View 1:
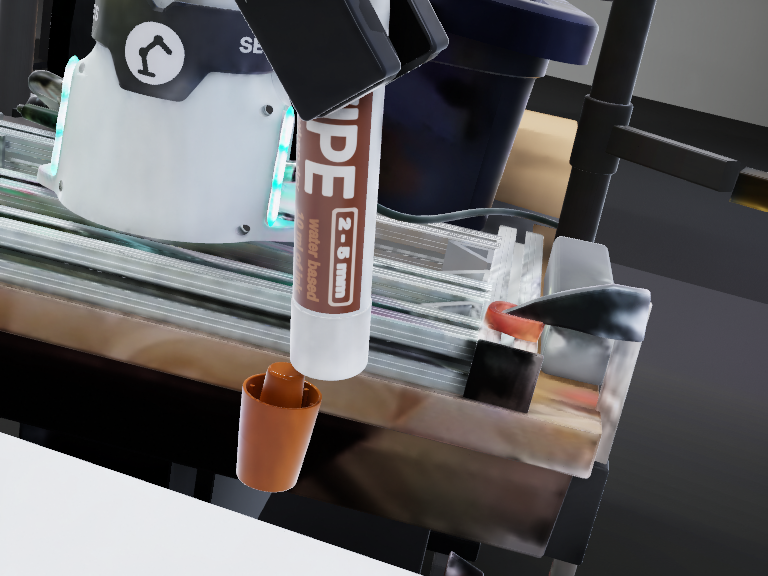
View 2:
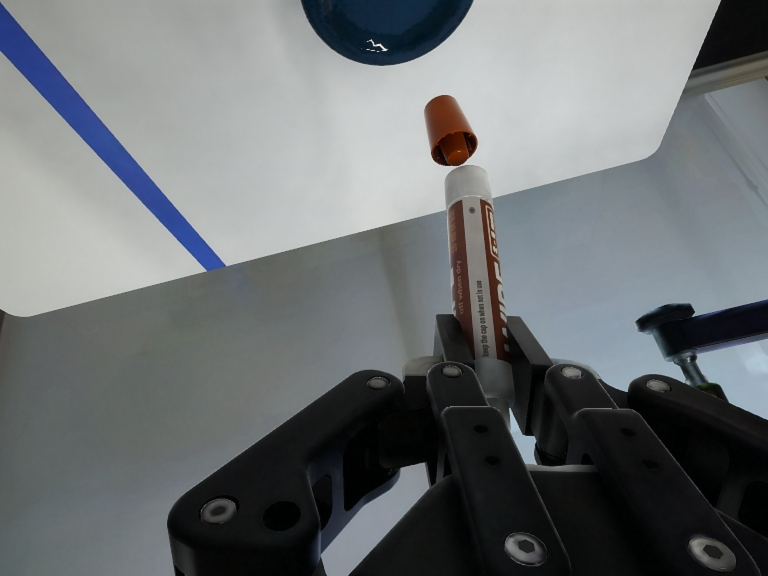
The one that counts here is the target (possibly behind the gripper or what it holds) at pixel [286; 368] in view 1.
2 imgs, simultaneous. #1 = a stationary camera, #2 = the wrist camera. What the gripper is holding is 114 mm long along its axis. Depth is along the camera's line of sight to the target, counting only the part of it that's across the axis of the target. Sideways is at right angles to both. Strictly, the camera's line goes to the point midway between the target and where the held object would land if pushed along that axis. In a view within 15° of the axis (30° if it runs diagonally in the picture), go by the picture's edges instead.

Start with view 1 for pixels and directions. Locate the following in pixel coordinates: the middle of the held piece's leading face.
(328, 359)

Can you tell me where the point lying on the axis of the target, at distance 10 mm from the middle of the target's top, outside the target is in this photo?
(294, 329)

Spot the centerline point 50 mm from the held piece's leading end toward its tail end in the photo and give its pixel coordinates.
(338, 156)

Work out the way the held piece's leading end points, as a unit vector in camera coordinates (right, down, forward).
[-0.06, 0.88, 0.48]

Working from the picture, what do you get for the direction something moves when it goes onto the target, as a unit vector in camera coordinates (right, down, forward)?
[-0.20, 0.93, 0.32]

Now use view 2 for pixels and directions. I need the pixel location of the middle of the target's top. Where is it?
(458, 159)

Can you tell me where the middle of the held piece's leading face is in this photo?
(466, 181)

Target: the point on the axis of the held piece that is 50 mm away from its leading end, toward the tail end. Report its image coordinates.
(476, 286)

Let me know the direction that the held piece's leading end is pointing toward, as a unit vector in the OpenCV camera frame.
[0.02, -0.84, 0.55]

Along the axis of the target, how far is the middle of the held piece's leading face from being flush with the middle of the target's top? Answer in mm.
4 mm

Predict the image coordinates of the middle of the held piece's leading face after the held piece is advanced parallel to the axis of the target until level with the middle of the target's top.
(464, 173)

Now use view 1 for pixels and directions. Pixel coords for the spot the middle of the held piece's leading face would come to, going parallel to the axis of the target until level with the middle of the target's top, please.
(325, 376)

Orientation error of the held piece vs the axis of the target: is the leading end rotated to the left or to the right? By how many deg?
right, 7.4 degrees

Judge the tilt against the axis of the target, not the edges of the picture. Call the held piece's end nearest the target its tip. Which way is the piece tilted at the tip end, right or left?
Right

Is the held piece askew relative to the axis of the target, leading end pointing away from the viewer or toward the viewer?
away
